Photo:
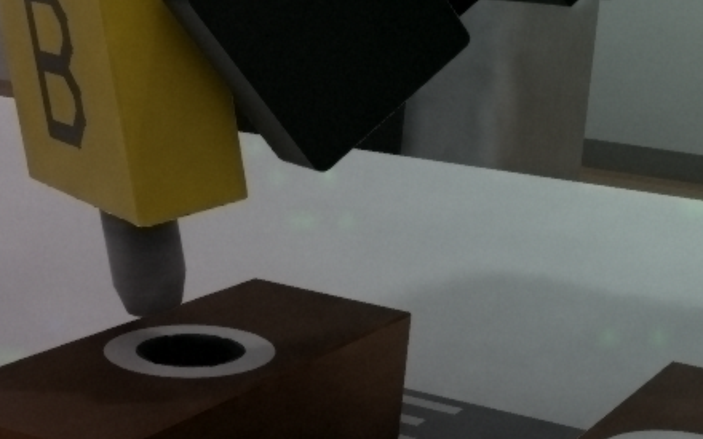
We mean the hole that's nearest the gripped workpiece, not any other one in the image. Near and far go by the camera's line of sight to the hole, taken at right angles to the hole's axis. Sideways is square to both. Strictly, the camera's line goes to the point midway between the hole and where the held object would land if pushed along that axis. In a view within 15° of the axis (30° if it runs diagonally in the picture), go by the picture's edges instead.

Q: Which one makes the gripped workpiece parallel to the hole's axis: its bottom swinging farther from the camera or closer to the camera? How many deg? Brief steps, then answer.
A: If it were straight, the gripped workpiece would be seen about 73° from end-on
It's seen about 72° from end-on
Its tail end leans 73 - 72 = 1° closer to the camera, so its bottom points farther from the camera
So: 1° closer

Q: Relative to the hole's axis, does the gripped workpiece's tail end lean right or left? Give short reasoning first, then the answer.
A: Bottom at (155, 308)
20 mm back along its center line: (116, 87)
If it were straight, that would be at (175, 84)
The difference has a component of 58.3 px left
At about 12.63 px/mm, that's 58.3 / 12.63 = 4.6 mm
Its tail end leans asin(4.6 / 20) = 13° that way, so its bottom points right
So: Left

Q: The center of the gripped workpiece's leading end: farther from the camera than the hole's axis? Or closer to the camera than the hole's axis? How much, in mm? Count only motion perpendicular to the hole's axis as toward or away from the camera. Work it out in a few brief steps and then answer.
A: Bottom at (155, 308), hole at (191, 349)
Gap along the axis ≈ 3.0 mm
Pushed straight in, it lands at (152, 341)
Its miss has a component of 8.3 px farther from the camera
Scale that way ≈ 3.73 px/mm
Offset = 8.3 / 3.73 = 2.2 mm
So: 2.2 mm farther

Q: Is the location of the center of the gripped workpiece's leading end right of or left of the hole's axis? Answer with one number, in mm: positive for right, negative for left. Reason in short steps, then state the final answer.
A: Bottom at (155, 308), hole at (191, 349)
Gap along the axis ≈ 3.0 mm
Pushed straight in, it lands at (152, 341)
Its miss has a component of 39.5 px left
Scale that way ≈ 12.26 px/mm
Offset = 39.5 / 12.26 = 3.2 mm
So: -3.2

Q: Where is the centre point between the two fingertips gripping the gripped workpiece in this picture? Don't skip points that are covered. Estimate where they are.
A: (161, 69)

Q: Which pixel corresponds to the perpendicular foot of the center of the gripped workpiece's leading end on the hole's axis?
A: (194, 317)
